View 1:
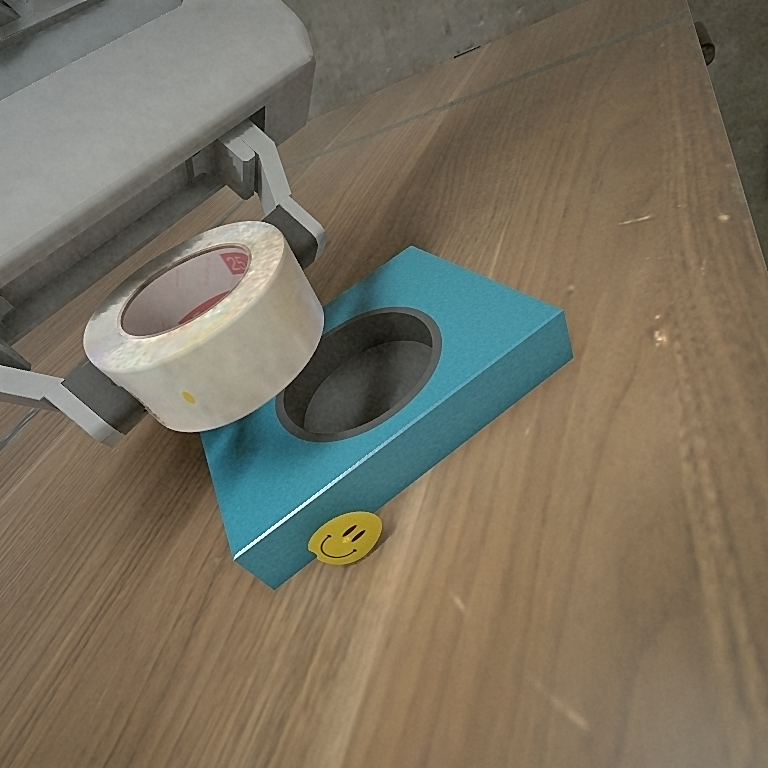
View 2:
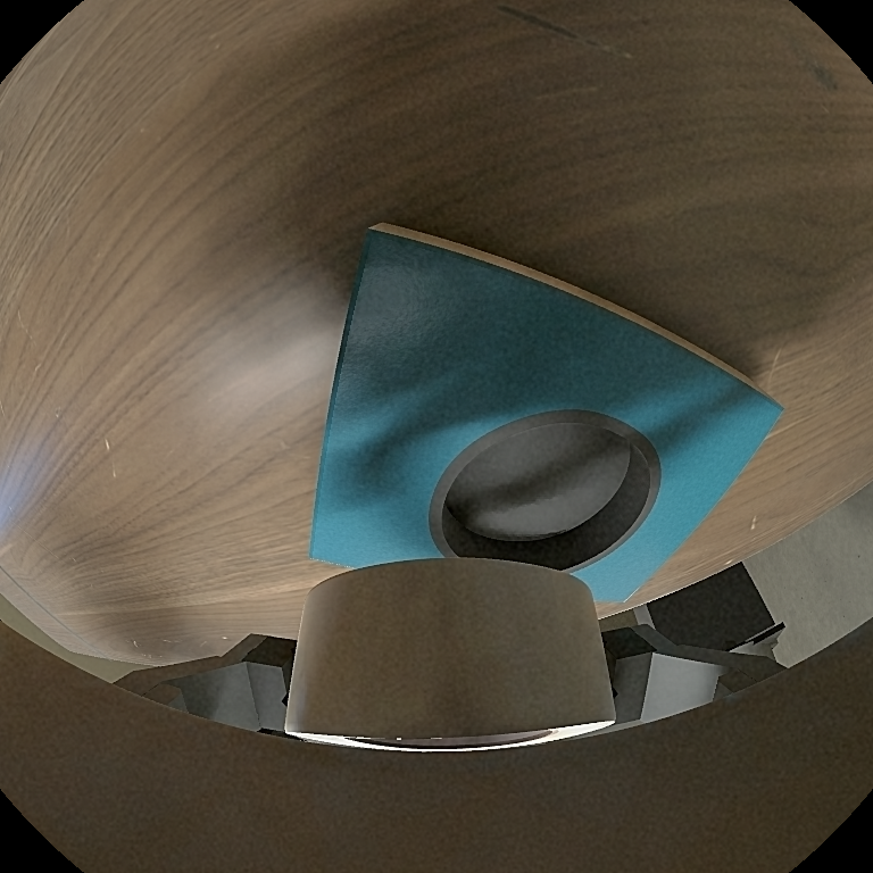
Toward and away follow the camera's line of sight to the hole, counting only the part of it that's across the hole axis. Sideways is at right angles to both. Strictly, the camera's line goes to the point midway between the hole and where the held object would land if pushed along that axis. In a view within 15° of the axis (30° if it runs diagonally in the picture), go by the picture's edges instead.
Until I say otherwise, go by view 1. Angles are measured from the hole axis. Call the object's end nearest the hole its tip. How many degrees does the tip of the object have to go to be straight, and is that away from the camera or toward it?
7°, toward the camera
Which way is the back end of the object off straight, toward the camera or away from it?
Toward the camera, by 7°.
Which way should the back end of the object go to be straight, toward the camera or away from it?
Away from the camera, by 7°.
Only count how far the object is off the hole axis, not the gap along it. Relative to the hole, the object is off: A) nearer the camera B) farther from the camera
A
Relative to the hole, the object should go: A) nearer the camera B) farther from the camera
B
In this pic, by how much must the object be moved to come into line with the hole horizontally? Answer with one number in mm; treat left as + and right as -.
-32.7 mm
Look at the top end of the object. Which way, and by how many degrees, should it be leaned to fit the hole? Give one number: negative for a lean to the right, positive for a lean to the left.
+2°
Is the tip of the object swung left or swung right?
It's swung left.
